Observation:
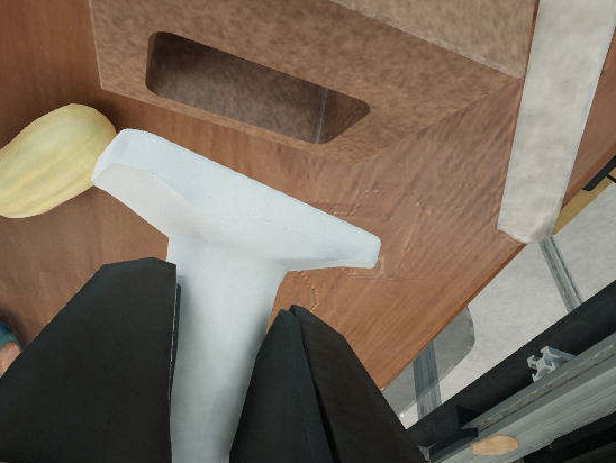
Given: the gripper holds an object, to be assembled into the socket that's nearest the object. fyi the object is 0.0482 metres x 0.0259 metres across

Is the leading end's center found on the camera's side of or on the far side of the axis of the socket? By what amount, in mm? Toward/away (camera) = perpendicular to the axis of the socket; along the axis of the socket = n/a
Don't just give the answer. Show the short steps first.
Leading end at (244, 199), socket at (253, 98)
Gap along the axis ≈ 32.8 mm
Pushed straight in, it lands at (277, 27)
Its miss has a component of 72.7 px towards the camera
Scale that way ≈ 2.53 px/mm
Offset = 72.7 / 2.53 = 28.7 mm
=> Camera's side, 28.7 mm

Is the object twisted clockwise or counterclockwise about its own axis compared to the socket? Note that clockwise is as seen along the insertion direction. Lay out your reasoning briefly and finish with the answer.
Across its leading end, its midline runs from (108, 141) to (344, 242)
Matched to the socket, that would run from (106, 150) to (360, 241)
So it's rolled about 13° clockwise
=> Clockwise

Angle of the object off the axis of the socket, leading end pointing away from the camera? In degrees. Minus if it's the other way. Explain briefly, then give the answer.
If it were straight, the object would be seen about 76° from end-on
It's seen about 76° from end-on
Its back end leans 76 - 76 = 0°
=> 0

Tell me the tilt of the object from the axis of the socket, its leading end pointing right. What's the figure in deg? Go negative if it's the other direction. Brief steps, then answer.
Leading end at (244, 199)
30 mm back along its center line: (195, 365)
If it were straight, that would be at (211, 368)
The difference has a component of 15.9 px left
At about 5.88 px/mm, that's 15.9 / 5.88 = 2.7 mm
Its back end leans asin(2.7 / 30) = 5° that way, so its leading end points right
=> 5

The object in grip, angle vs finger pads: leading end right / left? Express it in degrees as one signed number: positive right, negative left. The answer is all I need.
-1

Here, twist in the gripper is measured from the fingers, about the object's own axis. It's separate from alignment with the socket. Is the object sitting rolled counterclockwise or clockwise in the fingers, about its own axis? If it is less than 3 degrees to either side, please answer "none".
Clockwise
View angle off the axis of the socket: 64 degrees
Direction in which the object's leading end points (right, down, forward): [0.27, -0.96, 0.10]
